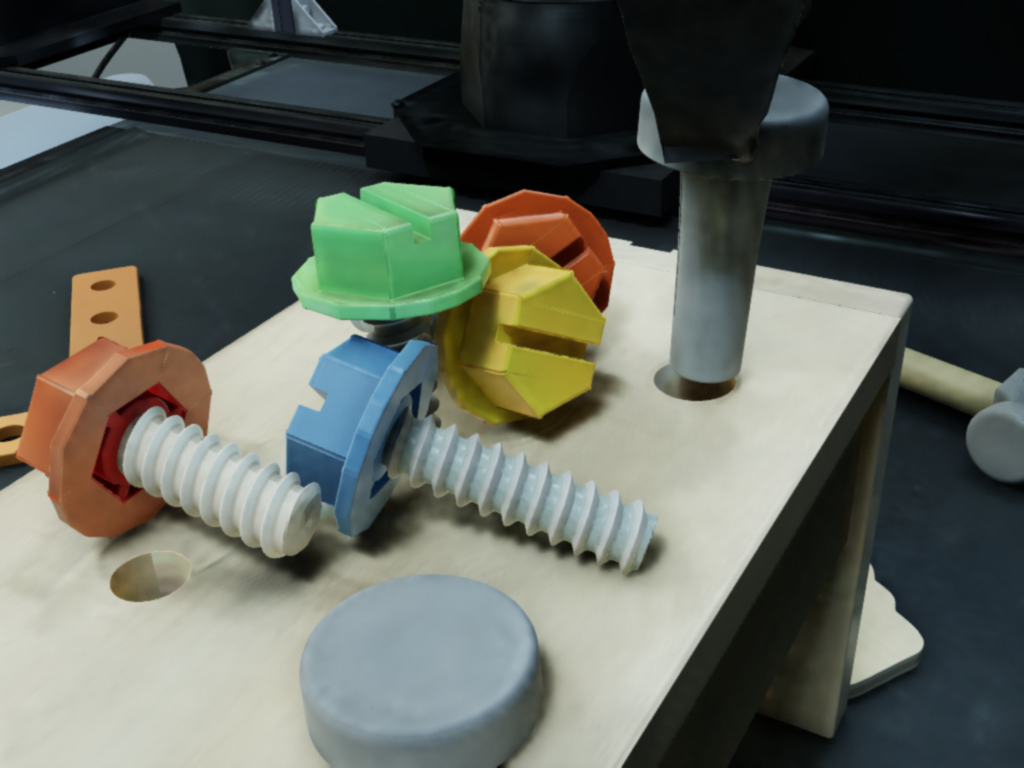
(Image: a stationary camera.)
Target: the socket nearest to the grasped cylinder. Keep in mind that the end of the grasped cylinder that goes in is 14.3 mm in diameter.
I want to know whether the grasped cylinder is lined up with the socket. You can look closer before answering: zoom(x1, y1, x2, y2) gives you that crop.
zoom(560, 110, 890, 440)
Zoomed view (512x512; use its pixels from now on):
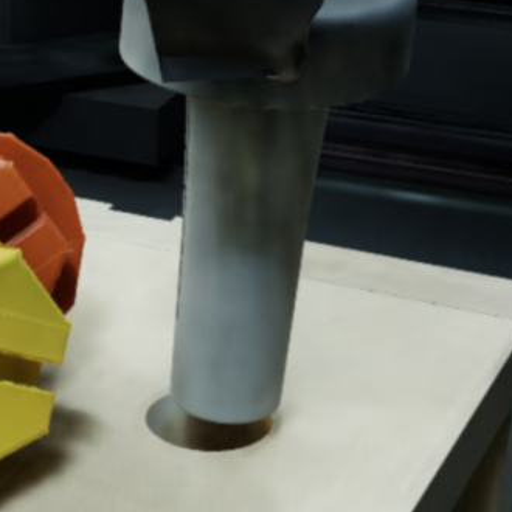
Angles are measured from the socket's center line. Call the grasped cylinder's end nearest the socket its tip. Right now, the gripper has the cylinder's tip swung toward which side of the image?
Left
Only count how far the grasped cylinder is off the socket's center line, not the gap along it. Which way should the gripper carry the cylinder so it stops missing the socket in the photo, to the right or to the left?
It should carry it to the left.
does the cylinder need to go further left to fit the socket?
yes
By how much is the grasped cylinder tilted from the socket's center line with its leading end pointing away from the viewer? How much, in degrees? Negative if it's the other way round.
0
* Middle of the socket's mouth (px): (208, 418)
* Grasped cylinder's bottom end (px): (224, 396)
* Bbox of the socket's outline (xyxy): [145, 387, 272, 451]
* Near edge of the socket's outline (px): (206, 451)
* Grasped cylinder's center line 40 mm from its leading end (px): (257, 99)
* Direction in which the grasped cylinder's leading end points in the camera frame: [-0.01, 0.85, 0.52]
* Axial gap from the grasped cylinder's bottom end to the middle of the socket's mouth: 3 mm
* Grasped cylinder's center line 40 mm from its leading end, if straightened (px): (240, 98)
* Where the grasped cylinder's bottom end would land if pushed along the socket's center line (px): (223, 420)
